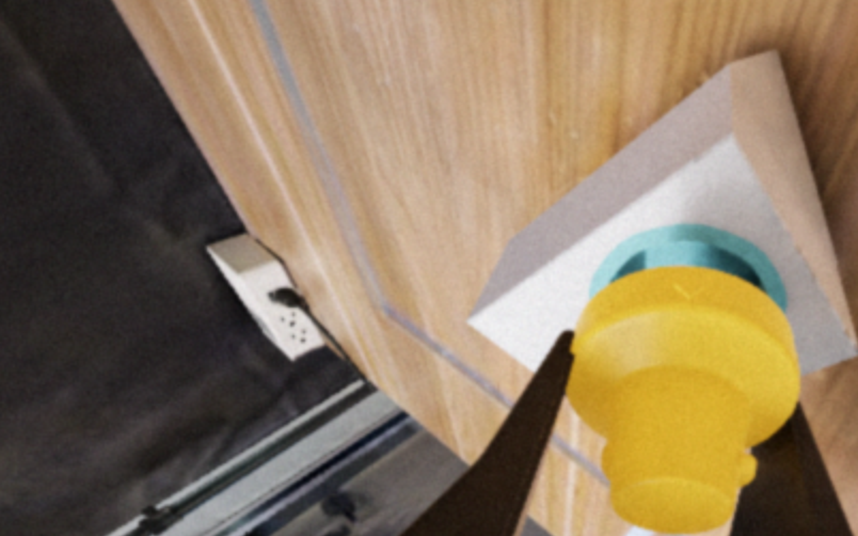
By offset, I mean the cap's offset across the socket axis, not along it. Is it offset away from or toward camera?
Toward
